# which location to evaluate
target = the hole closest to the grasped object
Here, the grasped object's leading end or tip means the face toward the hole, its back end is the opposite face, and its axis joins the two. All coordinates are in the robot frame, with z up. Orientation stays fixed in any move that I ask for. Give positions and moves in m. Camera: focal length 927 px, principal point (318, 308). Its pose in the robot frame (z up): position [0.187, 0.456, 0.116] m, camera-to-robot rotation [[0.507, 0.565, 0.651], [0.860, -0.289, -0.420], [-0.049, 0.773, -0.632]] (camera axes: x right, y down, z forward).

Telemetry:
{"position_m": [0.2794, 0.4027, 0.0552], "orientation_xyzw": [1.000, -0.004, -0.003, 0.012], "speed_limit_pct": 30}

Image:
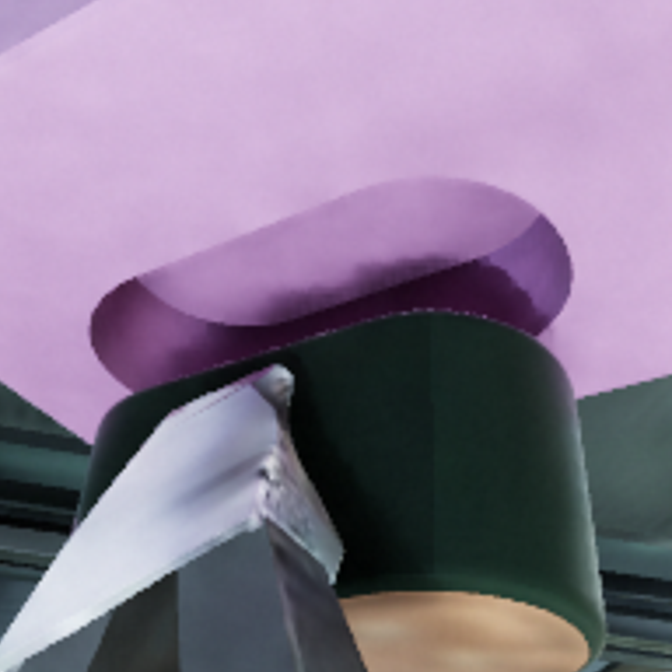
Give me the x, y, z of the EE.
[0.2794, 0.4027, 0.0552]
